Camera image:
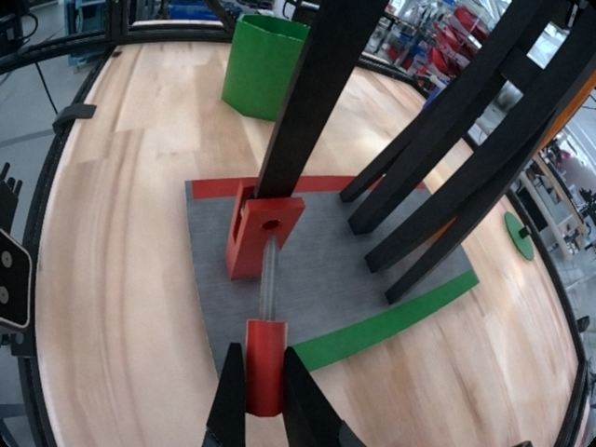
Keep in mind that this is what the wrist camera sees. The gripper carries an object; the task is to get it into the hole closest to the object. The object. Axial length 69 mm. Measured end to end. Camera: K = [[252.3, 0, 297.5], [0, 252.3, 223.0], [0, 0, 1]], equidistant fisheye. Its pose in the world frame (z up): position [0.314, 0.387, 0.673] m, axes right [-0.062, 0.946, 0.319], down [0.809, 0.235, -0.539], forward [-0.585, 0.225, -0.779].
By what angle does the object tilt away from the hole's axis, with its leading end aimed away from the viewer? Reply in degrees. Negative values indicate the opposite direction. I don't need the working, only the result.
-8

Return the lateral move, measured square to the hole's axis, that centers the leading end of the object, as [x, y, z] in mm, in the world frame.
[0.1, -0.3, 2.1]

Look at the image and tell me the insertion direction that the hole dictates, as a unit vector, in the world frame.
[-0.92, -0.39, 0.00]

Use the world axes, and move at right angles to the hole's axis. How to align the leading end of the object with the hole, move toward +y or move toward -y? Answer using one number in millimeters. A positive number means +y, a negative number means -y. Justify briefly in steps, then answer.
Move to the right ≈ 0.5 mm, along [-0.36, 0.85, 0.38]
Move away from the viewer ≈ -2.1 mm, along [-0.15, 0.35, -0.93]
y: 0.5 × 0.85 + -2.1 × 0.35 = -0.3 mm
Answer: -0.3

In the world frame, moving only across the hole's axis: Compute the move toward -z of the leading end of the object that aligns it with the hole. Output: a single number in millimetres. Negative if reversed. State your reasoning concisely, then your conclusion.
Move to the right ≈ 0.5 mm, along [-0.36, 0.85, 0.38]
Move away from the viewer ≈ -2.1 mm, along [-0.15, 0.35, -0.93]
z: 0.5 × 0.38 + -2.1 × -0.93 = 2.1 mm
Answer: -2.1

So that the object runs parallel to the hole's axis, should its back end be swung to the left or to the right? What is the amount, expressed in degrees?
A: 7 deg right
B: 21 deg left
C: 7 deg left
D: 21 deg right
D

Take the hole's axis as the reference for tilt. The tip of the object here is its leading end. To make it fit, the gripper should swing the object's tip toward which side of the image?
Left

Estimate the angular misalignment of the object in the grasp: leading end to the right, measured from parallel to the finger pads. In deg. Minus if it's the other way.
1

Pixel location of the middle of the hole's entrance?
(271, 226)

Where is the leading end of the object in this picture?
(272, 235)

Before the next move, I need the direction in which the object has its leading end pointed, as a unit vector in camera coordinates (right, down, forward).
[0.04, -0.94, 0.35]

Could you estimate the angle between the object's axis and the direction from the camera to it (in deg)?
73

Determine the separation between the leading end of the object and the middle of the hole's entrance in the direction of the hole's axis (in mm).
2.9

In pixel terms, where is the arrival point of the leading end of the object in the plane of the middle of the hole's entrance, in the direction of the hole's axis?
(270, 229)

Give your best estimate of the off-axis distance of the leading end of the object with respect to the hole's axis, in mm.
2.1
